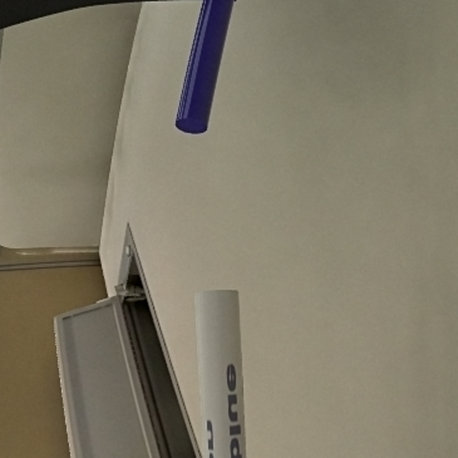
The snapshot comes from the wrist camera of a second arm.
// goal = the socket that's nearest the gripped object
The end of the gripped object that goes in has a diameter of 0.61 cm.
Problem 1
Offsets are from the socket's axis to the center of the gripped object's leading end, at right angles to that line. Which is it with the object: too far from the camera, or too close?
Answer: Too close to the camera, 6 mm.

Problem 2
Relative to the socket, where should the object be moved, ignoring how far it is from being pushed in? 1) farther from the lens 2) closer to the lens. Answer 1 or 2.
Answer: 1

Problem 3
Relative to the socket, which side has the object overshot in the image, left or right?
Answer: Left

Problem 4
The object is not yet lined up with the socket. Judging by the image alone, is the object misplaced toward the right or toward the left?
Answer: Toward the left

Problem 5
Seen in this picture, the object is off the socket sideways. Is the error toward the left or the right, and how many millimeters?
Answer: Toward the left, 3 mm

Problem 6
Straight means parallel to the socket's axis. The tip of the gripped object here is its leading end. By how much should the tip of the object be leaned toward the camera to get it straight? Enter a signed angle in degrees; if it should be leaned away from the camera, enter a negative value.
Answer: -3.5°

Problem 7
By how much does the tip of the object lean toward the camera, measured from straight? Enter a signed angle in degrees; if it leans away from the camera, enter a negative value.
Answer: 3.5°

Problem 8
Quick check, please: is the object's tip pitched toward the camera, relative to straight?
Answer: Yes

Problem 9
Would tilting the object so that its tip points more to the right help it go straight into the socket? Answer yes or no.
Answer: yes
